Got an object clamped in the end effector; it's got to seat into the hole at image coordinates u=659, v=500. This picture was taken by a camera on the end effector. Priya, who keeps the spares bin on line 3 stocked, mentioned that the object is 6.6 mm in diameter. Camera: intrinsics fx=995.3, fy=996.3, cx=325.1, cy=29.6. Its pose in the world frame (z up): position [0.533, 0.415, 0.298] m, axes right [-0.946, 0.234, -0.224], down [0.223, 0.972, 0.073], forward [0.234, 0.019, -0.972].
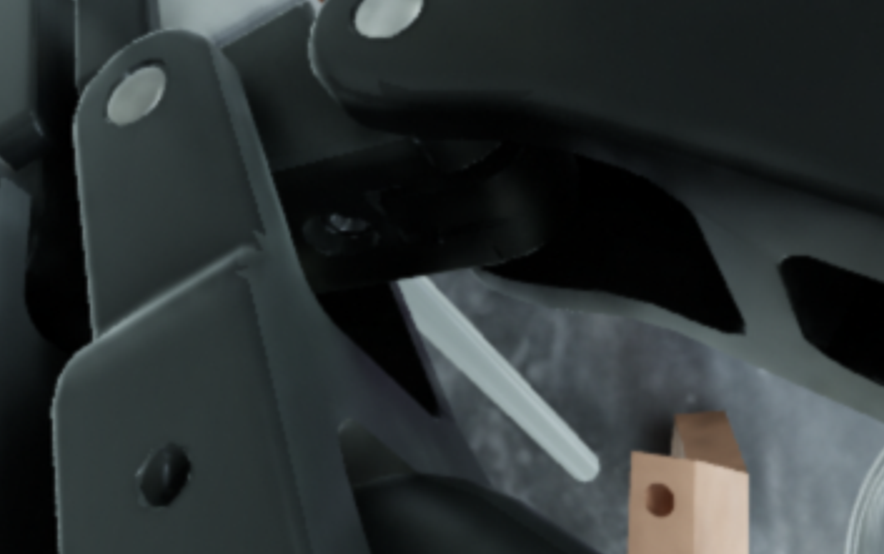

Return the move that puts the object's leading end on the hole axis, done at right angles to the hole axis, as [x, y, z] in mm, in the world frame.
[-4.2, 3.8, 4.5]
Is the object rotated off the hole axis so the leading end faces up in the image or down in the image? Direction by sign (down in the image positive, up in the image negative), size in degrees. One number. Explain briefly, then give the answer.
Leading end at (584, 465)
50 mm back along its center line: (507, 388)
If it were straight, that would be at (463, 439)
The difference has a component of 58.2 px up in the image
At about 5.81 px/mm, that's 58.2 / 5.81 = 10.0 mm
Its tail end leans asin(10.0 / 50) = 12° that way, so its leading end points down in the image
Final answer: 12
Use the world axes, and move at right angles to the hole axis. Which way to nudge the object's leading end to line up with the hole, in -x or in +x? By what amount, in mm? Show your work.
Move down in the image ≈ 4.1 mm, along [0.29, 0.84, 0.46]
Move away from the camera ≈ -6.0 mm, along [0.90, -0.07, -0.44]
x: 4.1 × 0.29 + -6.0 × 0.9 = -4.2 mm
Final answer: -x, 4.2 mm
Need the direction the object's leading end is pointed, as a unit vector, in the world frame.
[-0.15, 0.68, -0.72]
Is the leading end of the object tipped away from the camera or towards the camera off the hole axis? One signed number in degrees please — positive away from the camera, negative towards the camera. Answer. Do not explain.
8
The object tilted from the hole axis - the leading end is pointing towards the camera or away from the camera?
away
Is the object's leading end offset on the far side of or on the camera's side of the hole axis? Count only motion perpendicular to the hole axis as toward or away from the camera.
far side
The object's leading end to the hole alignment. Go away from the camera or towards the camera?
towards
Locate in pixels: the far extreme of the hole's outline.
(643, 497)
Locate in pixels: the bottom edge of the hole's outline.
(658, 517)
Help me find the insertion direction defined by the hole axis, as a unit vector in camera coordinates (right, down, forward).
[0.62, 0.39, 0.68]
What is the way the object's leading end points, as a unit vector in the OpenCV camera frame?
[0.46, 0.58, 0.68]
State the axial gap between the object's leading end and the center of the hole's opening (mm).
27.2 mm
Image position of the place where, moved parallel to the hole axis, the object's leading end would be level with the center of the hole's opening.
(635, 476)
